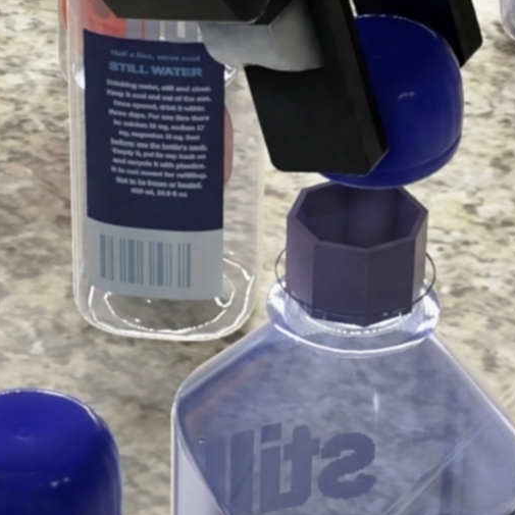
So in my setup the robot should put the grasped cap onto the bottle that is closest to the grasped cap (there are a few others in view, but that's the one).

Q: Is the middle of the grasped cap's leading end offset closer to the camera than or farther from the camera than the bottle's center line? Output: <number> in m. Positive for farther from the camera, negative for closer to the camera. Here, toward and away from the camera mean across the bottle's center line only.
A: 0.0066

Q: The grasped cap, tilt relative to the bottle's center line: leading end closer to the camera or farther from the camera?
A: farther

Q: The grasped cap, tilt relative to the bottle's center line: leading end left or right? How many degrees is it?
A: right, 3 degrees

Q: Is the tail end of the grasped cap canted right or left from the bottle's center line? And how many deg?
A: left, 3 degrees

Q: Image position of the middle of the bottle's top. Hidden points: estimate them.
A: [357, 213]

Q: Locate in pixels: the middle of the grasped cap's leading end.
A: [377, 141]

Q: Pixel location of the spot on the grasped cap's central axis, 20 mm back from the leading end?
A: [375, 52]

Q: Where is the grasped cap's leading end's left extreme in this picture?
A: [294, 141]

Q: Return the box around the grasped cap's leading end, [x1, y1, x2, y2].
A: [294, 93, 460, 191]

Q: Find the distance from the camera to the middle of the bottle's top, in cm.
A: 54.4 cm

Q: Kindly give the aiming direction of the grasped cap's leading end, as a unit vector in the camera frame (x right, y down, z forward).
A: [0.02, 0.76, 0.65]

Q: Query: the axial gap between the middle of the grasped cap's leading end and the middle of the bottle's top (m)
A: 0.0118 m

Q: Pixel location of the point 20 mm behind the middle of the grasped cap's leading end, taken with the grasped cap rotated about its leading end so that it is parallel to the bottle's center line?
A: [381, 47]

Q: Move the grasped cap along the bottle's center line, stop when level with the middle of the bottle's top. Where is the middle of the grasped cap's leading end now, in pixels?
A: [375, 195]
